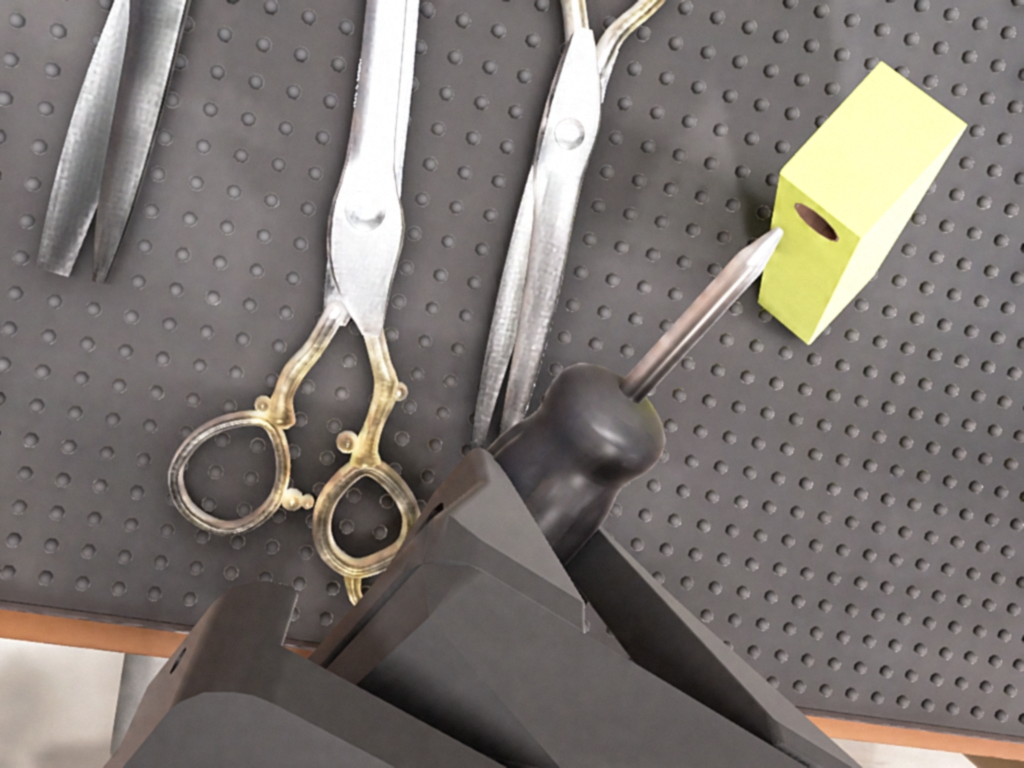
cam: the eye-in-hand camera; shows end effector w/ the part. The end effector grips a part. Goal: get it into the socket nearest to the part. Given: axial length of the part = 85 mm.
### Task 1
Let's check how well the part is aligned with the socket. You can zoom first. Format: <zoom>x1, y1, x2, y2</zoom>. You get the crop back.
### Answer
<zoom>670, 100, 960, 390</zoom>
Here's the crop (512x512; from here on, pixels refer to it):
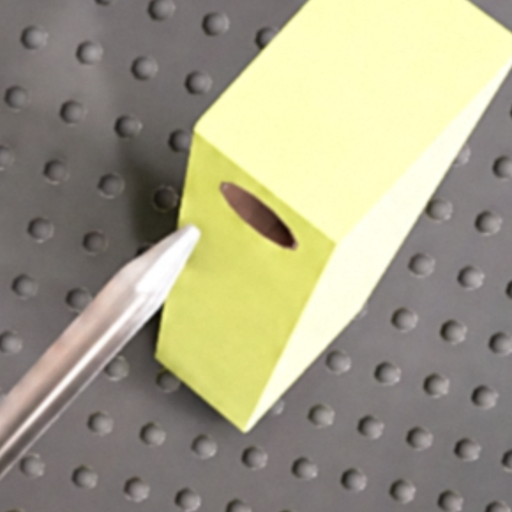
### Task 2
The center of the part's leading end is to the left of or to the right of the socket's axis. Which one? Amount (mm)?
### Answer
3.5 mm left
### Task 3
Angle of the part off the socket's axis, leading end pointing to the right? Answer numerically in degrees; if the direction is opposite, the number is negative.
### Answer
0
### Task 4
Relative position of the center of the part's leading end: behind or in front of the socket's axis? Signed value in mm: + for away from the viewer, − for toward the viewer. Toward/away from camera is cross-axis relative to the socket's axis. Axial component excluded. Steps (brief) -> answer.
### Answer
Leading end at [195, 227], socket at [258, 216]
Gap along the axis ≈ 5.4 mm
Pushed straight in, it lands at [237, 182]
Its miss has a component of 11.9 px toward the viewer
Scale that way ≈ 3.11 px/mm
Offset = 11.9 / 3.11 = 3.8 mm
So: -3.8
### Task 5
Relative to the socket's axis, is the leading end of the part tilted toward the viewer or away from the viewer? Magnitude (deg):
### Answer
20 degrees toward
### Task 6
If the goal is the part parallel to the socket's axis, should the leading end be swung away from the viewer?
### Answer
Yes
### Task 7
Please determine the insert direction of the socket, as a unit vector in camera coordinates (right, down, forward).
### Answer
[0.68, -0.74, -0.04]
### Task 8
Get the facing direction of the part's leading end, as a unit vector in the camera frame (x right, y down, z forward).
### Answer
[0.60, -0.70, -0.38]
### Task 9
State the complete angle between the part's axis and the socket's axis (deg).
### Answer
20
